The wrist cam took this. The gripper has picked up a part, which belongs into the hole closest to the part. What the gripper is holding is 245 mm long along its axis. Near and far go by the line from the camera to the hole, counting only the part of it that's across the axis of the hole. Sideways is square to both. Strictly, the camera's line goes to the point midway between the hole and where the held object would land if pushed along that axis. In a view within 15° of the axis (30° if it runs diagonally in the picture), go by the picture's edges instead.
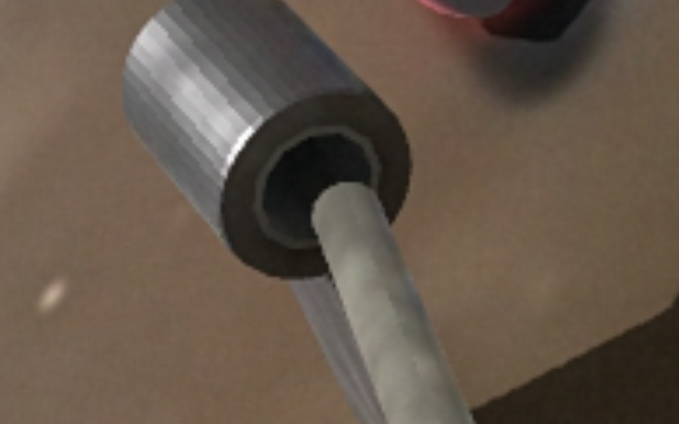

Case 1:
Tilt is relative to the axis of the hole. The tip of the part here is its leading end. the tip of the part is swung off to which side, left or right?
right
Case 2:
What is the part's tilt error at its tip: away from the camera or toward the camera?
The tip is off by 14° away from the camera.
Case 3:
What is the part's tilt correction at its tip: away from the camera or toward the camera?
The tip needs 14° toward the camera.
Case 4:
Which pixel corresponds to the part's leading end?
x=347, y=214
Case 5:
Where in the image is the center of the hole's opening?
x=317, y=187
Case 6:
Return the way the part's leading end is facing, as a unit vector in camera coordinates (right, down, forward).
[-0.16, -0.36, 0.92]
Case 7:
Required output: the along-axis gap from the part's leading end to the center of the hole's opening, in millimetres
5 mm
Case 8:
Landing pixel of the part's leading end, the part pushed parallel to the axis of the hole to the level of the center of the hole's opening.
x=320, y=184
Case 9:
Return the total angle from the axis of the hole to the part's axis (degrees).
17°
